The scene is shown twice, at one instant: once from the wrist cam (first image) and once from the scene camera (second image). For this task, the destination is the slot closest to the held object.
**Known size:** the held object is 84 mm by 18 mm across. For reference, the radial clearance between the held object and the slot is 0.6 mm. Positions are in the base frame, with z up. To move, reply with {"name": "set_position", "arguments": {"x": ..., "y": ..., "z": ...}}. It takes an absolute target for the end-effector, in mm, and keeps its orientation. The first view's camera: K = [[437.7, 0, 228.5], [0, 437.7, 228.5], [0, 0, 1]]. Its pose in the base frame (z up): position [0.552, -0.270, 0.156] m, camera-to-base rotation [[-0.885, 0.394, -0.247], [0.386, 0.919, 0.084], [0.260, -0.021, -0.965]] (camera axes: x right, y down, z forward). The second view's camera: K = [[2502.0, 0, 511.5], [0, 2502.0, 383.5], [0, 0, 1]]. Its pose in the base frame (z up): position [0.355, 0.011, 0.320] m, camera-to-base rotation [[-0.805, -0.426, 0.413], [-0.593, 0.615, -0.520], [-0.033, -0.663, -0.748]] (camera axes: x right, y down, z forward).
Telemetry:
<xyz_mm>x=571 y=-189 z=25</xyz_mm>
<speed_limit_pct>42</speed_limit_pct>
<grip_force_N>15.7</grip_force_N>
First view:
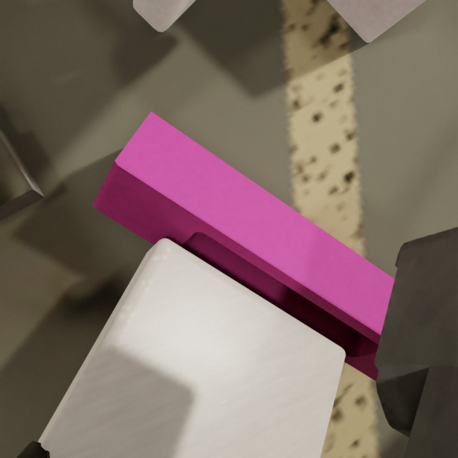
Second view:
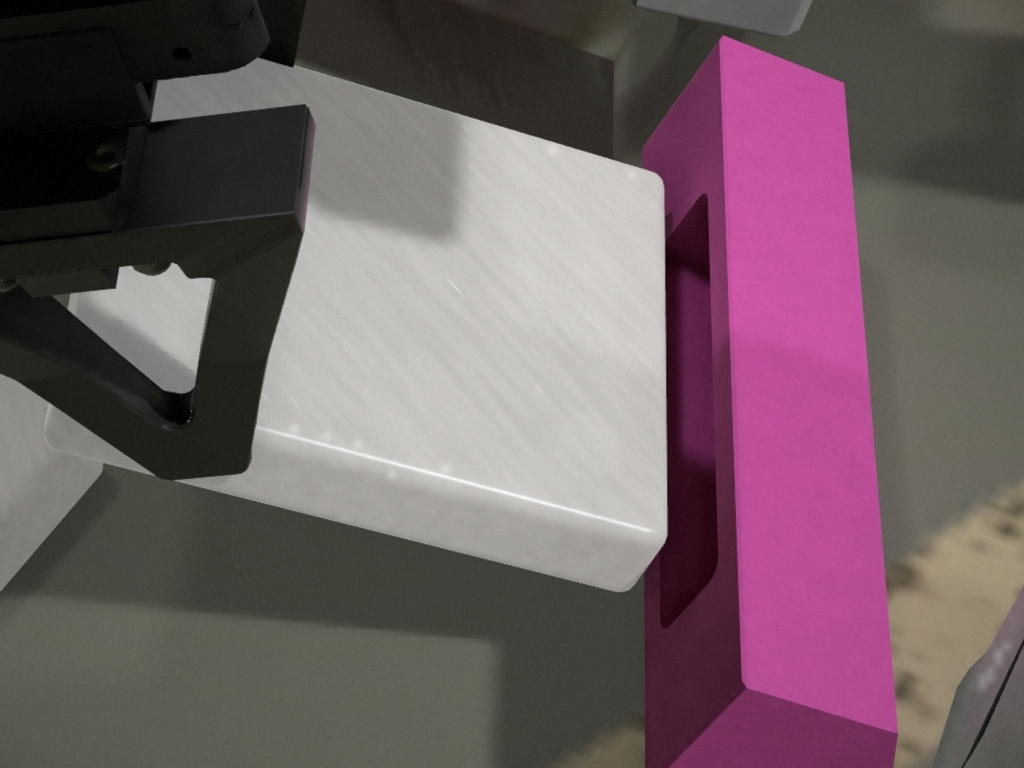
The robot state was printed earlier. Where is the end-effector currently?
x=571 y=-189 z=25
